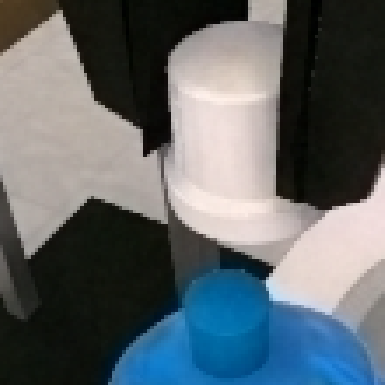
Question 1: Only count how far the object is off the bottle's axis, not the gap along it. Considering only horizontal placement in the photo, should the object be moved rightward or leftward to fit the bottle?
It should be moved leftward.
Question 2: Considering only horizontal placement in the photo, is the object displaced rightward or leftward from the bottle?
It's displaced rightward.
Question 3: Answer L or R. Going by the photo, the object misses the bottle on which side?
R
